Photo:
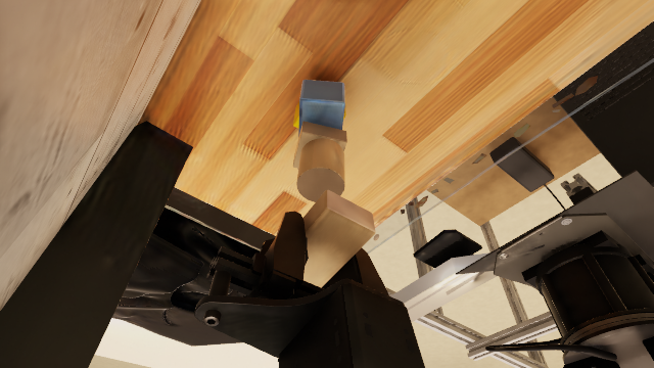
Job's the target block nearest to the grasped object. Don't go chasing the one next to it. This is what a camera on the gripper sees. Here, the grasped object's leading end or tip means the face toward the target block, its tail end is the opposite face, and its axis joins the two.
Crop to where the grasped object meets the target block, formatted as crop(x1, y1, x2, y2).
crop(230, 130, 420, 320)
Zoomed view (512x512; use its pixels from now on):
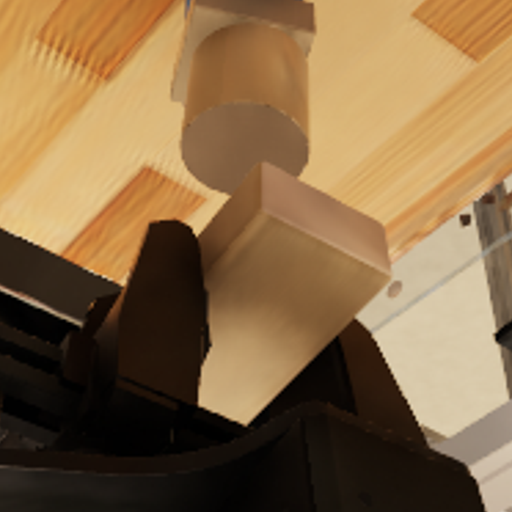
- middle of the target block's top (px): (244, 152)
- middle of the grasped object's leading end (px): (236, 290)
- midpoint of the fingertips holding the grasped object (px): (230, 307)
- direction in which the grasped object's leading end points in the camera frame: [0.00, -0.58, 0.81]
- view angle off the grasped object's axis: 44 deg
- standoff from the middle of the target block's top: 36.5 mm
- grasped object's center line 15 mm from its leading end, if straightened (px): (232, 353)
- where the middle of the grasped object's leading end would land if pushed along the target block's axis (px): (242, 164)
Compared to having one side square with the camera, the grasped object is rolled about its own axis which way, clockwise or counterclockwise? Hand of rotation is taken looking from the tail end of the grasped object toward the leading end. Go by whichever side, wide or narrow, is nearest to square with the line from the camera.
clockwise
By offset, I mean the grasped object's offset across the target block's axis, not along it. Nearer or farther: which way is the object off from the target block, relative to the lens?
Farther
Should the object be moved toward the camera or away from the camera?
toward the camera
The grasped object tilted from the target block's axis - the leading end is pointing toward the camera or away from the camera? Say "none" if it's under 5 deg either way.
away
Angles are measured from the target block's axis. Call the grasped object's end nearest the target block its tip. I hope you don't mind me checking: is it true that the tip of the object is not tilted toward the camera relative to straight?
Yes
